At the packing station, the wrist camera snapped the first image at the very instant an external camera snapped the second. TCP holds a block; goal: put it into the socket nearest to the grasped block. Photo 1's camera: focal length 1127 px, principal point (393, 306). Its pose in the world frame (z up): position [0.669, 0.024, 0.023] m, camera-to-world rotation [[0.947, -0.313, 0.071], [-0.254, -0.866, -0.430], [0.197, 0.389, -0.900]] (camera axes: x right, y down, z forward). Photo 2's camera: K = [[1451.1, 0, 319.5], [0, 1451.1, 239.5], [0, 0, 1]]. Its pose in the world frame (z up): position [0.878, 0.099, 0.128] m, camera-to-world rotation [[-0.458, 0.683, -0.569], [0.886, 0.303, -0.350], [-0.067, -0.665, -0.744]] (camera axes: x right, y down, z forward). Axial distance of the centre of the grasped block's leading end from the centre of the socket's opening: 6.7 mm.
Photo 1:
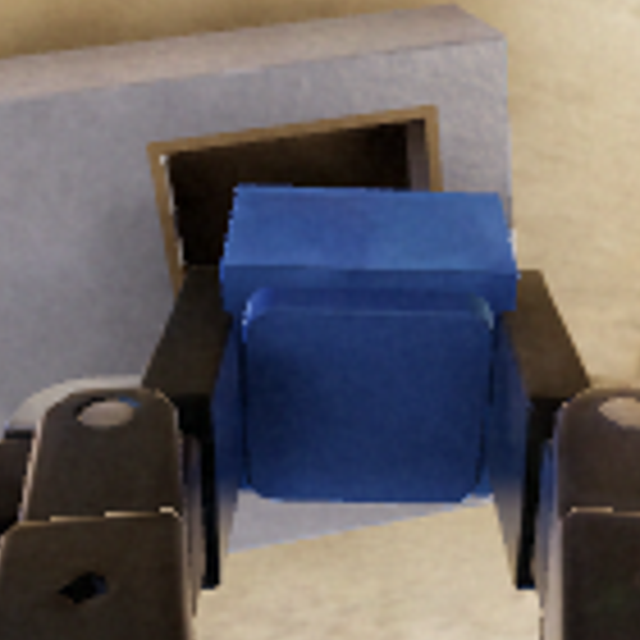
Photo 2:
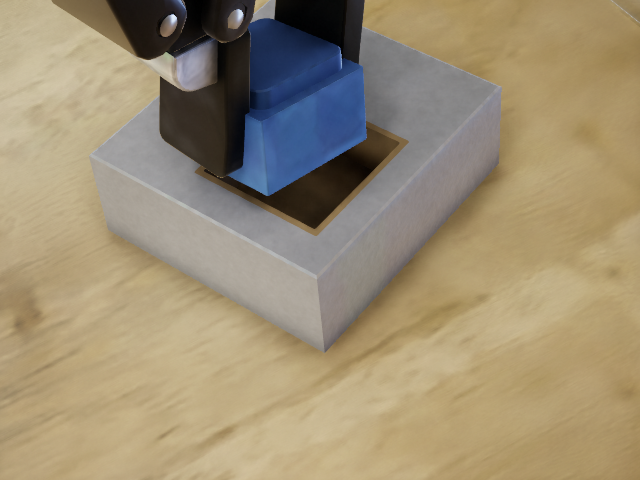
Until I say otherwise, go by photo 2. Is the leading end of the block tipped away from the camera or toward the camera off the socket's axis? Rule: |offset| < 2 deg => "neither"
toward
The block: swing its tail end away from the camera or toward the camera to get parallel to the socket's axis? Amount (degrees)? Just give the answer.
toward, 13.0 deg
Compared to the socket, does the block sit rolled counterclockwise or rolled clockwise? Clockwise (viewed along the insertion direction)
clockwise
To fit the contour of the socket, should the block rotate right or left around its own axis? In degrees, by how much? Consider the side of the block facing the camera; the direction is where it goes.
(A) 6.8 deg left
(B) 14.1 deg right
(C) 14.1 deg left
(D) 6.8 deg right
D
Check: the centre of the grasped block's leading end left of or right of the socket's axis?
left
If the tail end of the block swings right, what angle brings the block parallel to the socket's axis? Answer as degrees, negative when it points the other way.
-1.6
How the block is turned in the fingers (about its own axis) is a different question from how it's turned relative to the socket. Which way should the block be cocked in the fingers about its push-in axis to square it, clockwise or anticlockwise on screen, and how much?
anticlockwise, 1.7°
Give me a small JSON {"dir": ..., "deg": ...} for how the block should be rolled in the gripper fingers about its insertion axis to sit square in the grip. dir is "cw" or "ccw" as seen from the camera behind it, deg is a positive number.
{"dir": "ccw", "deg": 1.7}
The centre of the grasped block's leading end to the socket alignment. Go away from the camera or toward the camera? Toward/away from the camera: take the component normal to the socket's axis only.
away
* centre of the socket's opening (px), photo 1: (311, 259)
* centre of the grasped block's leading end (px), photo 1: (365, 300)
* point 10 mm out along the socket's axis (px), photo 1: (321, 287)
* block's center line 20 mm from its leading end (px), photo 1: (365, 393)
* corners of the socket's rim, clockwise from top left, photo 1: (161, 153), (425, 117), (443, 351), (203, 392)
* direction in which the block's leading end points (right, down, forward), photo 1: [-0.02, -0.53, 0.85]
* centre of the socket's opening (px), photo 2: (302, 156)
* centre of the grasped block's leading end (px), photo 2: (270, 143)
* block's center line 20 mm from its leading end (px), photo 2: (263, 67)
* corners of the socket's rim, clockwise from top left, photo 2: (203, 170), (290, 90), (400, 142), (314, 229)
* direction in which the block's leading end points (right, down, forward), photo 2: [0.06, 0.82, 0.57]
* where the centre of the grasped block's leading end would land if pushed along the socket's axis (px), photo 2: (273, 164)
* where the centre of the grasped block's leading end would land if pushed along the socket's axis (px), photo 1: (356, 281)
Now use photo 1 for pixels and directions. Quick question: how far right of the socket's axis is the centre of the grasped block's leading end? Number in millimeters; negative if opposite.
4.4
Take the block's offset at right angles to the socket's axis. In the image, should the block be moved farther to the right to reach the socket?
No
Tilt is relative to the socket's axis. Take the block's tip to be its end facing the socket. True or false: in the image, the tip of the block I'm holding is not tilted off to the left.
True
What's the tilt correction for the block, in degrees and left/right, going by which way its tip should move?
12.2° left
